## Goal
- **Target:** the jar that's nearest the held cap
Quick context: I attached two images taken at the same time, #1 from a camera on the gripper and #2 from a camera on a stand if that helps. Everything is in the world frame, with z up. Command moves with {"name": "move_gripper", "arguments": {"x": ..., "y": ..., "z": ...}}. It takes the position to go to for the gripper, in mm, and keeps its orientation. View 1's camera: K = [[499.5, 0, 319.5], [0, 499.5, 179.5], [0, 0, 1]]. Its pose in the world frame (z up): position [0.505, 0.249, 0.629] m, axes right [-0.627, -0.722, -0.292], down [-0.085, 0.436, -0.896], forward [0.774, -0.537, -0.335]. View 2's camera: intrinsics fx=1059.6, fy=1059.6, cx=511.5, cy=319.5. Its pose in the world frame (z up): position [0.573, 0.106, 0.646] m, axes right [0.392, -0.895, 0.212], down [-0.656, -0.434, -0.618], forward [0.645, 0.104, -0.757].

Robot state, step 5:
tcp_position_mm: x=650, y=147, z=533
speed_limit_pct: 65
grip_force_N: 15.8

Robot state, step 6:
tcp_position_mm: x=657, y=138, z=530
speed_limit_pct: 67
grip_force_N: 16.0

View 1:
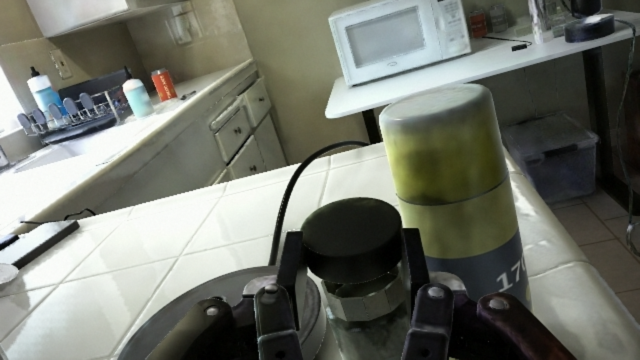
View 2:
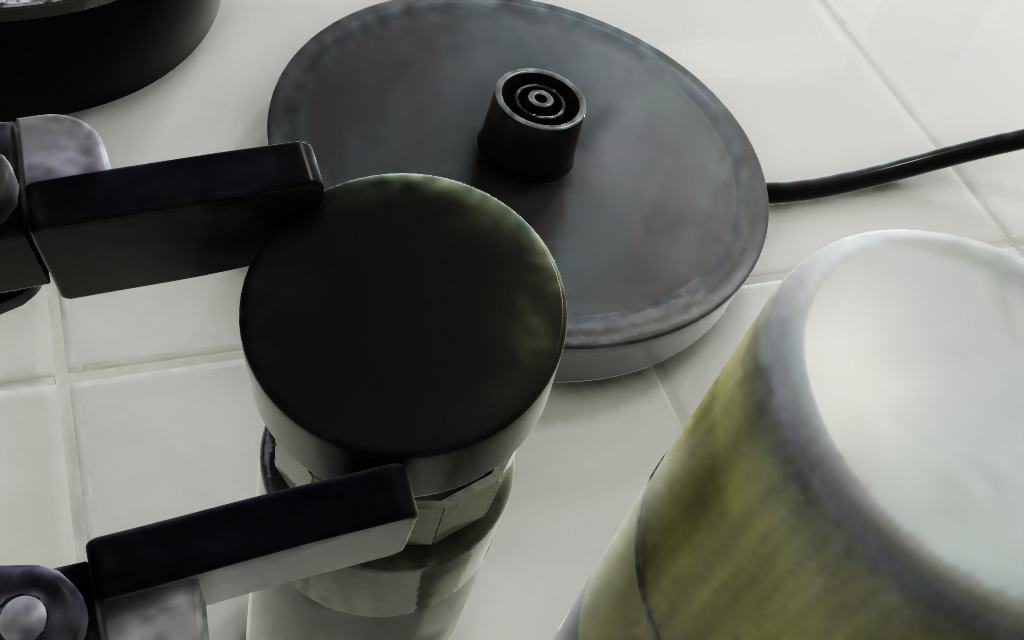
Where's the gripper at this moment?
x=657, y=138, z=530

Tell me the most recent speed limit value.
67%
